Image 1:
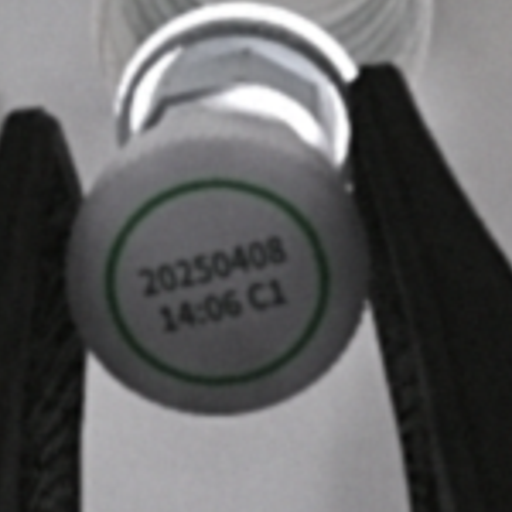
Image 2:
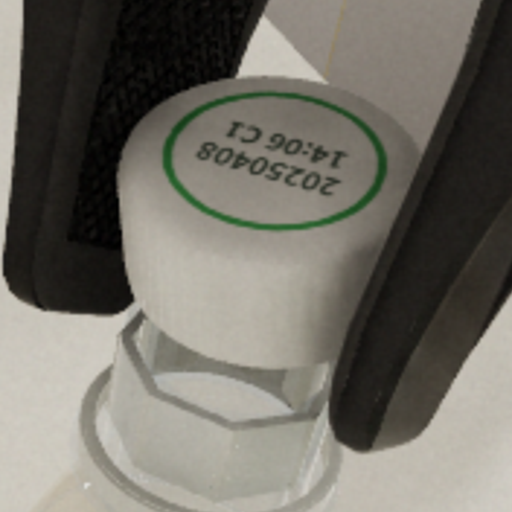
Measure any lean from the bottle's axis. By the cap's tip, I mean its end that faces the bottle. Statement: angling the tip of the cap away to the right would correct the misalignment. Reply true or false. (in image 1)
true
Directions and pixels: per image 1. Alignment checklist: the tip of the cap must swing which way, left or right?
right
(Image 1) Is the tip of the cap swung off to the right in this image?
No.
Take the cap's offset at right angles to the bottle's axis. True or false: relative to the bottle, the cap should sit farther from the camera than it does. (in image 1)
False
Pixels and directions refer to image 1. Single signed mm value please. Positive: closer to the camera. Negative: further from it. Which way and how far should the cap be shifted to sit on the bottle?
3.3
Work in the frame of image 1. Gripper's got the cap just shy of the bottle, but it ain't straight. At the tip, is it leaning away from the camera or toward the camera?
Away
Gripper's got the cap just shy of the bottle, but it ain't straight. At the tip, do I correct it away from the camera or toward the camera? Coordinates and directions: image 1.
Toward
